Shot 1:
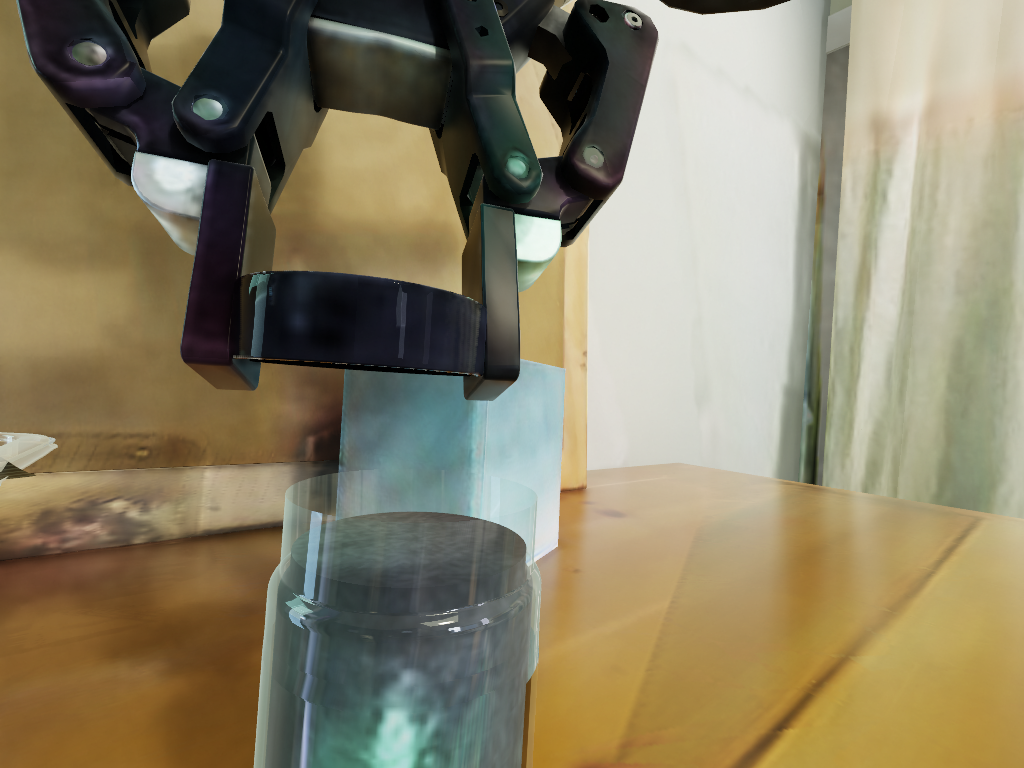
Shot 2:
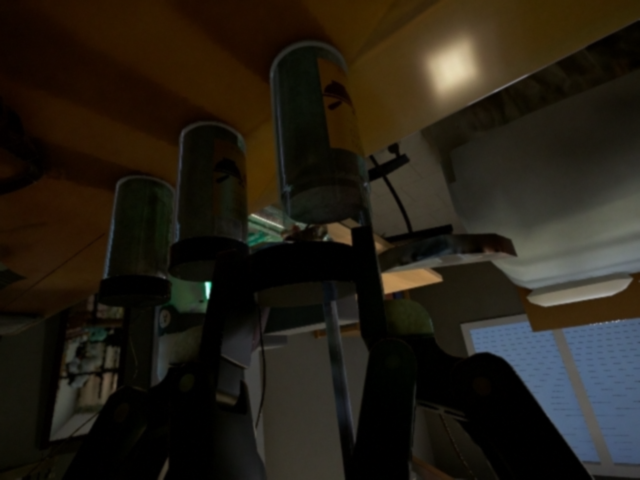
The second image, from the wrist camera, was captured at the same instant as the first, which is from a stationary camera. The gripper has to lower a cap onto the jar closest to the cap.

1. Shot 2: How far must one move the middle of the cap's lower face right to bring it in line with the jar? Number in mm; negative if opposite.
+13

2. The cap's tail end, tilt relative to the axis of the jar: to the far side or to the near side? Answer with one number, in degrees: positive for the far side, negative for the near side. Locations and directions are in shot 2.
+1

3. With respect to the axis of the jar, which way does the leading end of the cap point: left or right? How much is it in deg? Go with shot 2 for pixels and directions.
0°

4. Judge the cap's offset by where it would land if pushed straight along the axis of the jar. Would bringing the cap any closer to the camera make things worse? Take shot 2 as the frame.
Yes
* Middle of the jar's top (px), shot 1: [415, 540]
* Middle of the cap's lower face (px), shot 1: [366, 368]
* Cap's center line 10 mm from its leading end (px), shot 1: [369, 316]
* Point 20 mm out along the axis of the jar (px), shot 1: [423, 418]
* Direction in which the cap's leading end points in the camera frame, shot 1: [-0.06, 1.00, -0.01]
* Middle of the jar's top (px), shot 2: [326, 207]
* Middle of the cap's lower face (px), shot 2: [301, 261]
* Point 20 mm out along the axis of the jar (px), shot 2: [331, 249]
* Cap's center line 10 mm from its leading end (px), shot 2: [303, 287]
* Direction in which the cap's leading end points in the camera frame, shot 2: [-0.11, -0.93, 0.35]
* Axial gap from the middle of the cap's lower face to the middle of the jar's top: 28 mm
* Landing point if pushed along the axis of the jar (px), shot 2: [295, 197]
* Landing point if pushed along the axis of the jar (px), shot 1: [355, 517]

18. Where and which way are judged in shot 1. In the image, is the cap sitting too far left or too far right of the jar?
Left

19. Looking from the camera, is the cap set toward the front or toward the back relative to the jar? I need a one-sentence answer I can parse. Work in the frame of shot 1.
It is set toward the back.
